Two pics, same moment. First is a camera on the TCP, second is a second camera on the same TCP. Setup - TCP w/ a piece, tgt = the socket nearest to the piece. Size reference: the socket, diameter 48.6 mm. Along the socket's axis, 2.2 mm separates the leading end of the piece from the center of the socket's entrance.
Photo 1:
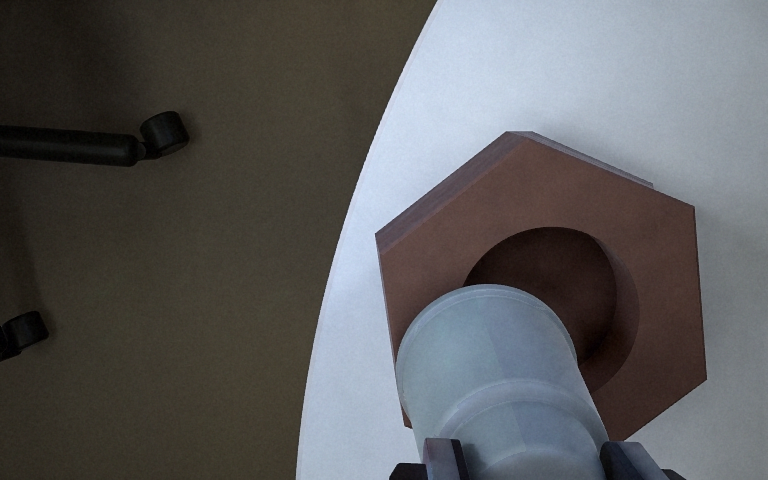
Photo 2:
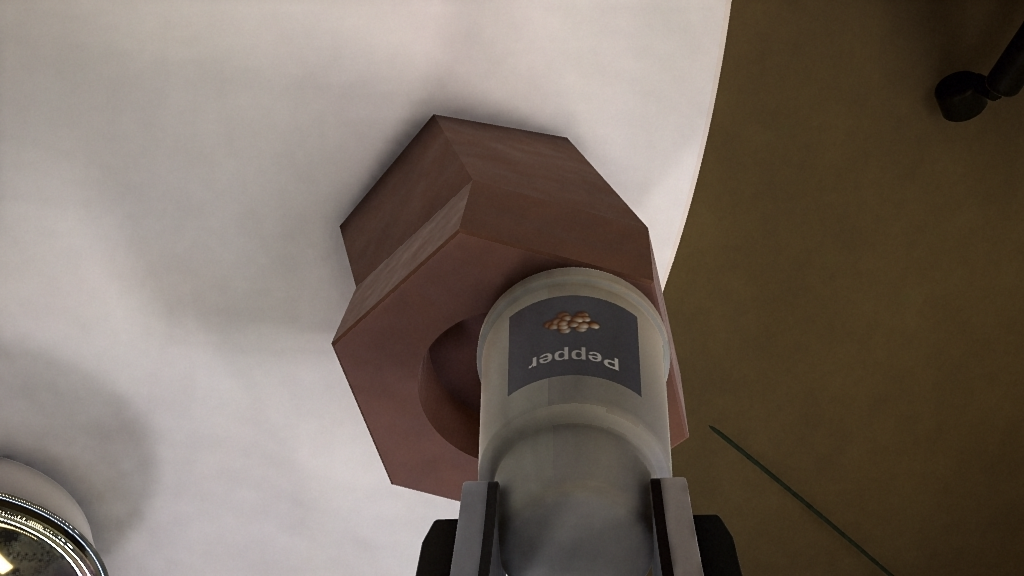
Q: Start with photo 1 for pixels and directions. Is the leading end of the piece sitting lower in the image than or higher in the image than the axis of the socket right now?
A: lower
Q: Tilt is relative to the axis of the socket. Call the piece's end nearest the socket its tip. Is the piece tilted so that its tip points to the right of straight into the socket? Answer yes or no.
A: yes
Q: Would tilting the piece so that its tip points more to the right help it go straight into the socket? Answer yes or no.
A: no
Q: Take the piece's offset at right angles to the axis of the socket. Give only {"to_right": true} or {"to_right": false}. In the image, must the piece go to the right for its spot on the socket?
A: {"to_right": true}
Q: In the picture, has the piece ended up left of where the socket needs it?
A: Yes
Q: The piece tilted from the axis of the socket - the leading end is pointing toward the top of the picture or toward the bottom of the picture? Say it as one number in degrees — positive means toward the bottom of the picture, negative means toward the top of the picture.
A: -4
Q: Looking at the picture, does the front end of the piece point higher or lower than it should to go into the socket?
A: higher
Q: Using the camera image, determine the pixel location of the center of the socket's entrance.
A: (547,318)
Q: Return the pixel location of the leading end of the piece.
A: (484,368)
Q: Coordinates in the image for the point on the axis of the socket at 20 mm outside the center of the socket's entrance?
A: (568,341)
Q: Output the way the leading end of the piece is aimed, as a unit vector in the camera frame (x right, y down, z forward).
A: [-0.02, -0.24, 0.97]
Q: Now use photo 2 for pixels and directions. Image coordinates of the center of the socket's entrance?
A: (512,392)
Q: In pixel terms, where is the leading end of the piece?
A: (572,352)
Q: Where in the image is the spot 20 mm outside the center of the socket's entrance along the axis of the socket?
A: (505,442)
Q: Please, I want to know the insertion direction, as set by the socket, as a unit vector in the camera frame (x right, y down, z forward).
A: [0.08, -0.50, 0.86]
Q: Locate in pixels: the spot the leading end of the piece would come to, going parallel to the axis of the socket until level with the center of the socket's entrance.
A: (572,347)
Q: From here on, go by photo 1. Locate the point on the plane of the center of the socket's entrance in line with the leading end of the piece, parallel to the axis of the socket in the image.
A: (483,365)
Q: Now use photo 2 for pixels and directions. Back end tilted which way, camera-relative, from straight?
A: Toward the camera.
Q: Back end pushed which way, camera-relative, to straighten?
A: Away from the camera.
